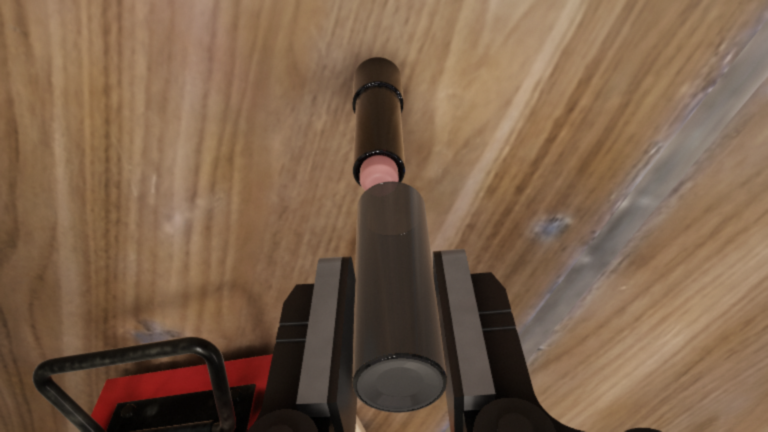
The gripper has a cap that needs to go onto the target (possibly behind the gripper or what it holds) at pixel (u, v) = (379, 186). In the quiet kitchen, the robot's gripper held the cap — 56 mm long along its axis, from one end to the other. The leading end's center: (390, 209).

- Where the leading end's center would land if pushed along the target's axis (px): (389, 179)
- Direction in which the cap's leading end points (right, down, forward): [-0.02, -0.60, 0.80]

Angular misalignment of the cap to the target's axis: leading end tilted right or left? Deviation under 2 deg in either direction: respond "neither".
neither

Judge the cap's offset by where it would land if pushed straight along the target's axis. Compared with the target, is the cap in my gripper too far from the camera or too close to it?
It's too close to the camera.
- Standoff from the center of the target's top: 13.5 mm
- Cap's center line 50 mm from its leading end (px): (398, 359)

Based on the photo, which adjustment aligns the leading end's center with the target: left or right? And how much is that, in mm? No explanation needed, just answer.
Left, 3.1 mm

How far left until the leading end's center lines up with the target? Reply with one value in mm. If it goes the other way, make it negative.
+3.1

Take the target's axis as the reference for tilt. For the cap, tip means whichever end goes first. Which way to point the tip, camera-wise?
Toward the camera.
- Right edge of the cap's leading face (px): (425, 208)
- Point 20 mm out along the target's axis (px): (379, 232)
